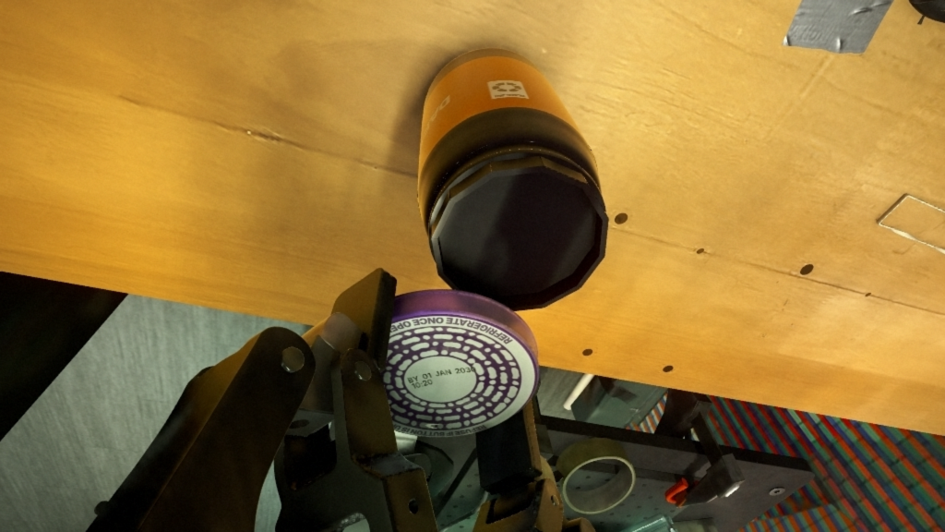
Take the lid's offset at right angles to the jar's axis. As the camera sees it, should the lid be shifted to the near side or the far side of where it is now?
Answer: the near side

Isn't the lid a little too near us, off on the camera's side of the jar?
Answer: No

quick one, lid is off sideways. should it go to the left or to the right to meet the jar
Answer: to the right

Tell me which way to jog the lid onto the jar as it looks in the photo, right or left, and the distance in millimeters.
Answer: Right, 30.9 millimeters
